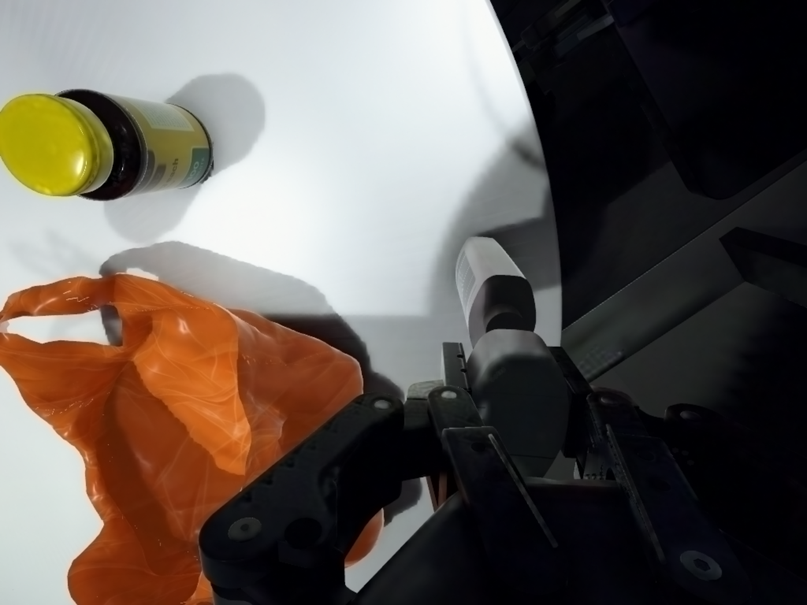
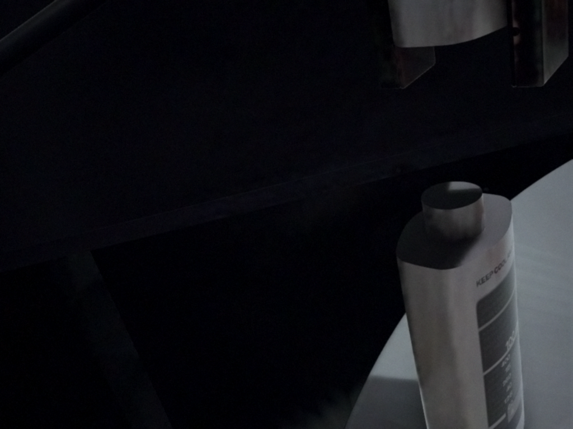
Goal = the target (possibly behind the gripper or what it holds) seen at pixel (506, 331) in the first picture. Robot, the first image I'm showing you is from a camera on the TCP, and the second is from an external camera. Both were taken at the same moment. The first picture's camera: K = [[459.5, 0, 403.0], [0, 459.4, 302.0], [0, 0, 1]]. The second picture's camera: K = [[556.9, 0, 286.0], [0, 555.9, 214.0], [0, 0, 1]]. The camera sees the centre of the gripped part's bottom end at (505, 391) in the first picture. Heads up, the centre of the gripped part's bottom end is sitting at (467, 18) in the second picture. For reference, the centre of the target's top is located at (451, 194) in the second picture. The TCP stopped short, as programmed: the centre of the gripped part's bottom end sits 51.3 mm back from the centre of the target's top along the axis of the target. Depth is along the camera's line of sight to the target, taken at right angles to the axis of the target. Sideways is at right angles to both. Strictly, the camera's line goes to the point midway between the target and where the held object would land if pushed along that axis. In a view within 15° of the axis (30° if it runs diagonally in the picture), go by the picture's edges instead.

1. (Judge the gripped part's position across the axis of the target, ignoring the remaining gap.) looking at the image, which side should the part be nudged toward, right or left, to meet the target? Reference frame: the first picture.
right
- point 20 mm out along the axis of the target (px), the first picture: (514, 349)
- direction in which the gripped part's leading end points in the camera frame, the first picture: [0.04, -0.31, 0.95]
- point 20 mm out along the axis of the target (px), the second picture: (444, 133)
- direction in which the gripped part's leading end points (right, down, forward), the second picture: [0.24, 0.86, 0.46]
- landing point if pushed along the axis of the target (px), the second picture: (481, 195)
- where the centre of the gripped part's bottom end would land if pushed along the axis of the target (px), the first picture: (486, 333)
